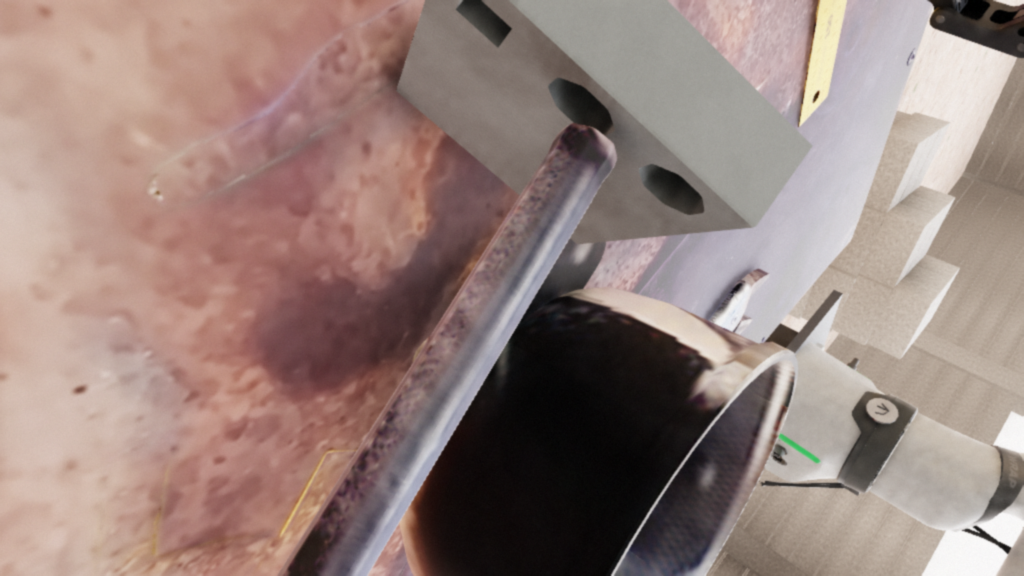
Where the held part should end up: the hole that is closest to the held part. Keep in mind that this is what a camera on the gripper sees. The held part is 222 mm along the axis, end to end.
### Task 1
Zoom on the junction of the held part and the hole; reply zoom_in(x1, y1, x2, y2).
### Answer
zoom_in(450, 40, 770, 360)
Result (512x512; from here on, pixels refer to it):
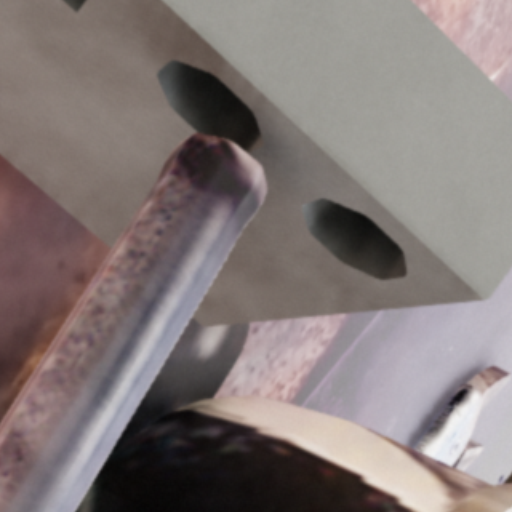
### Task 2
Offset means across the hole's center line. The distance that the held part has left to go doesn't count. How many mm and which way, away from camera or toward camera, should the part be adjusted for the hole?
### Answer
2.5 mm away from the camera.
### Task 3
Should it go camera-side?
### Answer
No.
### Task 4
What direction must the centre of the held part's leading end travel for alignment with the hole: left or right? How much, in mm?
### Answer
Left, 5.5 mm
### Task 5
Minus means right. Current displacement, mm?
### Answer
-5.5 mm
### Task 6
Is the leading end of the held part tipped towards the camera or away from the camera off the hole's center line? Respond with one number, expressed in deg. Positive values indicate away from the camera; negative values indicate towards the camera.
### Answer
+9
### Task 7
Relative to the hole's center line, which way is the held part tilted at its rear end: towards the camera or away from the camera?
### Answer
Towards
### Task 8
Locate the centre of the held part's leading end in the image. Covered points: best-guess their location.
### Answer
(226, 161)
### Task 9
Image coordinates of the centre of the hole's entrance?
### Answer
(209, 109)
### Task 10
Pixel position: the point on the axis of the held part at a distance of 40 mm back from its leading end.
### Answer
(58, 433)
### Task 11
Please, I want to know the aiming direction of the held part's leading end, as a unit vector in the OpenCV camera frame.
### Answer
[0.50, -0.82, 0.27]
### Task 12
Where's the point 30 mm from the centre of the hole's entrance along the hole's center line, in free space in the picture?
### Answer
(64, 296)
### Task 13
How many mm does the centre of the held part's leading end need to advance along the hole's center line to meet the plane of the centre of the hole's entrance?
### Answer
4.9 mm
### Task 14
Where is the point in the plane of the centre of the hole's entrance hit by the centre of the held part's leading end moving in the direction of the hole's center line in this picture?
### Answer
(250, 130)
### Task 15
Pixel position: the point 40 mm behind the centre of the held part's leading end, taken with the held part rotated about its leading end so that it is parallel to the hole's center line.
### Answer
(27, 421)
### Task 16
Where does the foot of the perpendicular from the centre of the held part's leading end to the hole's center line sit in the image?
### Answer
(186, 139)
